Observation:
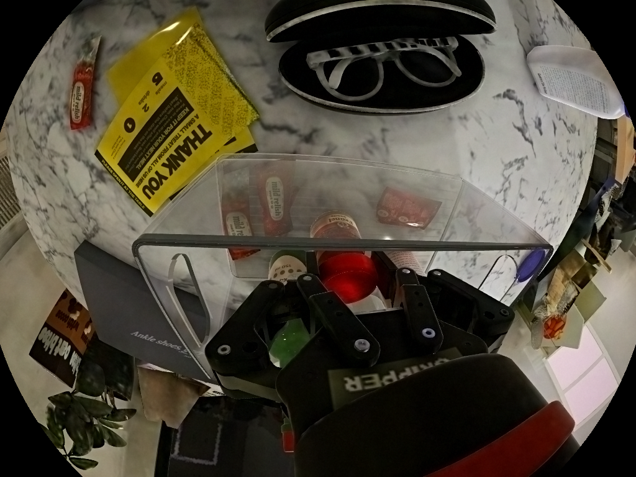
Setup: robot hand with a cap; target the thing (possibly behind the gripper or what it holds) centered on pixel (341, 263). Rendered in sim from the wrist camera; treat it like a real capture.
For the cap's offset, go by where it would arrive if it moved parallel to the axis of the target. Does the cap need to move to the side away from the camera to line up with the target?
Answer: Yes
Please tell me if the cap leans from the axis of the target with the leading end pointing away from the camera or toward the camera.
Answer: Toward
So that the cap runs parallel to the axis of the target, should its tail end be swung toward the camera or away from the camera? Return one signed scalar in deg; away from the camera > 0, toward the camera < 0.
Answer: -7
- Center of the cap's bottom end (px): [344, 274]
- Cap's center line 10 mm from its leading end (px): [347, 285]
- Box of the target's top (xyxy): [317, 243, 365, 280]
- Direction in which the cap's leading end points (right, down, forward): [-0.12, -0.67, 0.73]
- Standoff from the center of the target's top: 20.4 mm
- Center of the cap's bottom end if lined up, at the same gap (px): [346, 281]
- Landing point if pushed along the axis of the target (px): [340, 255]
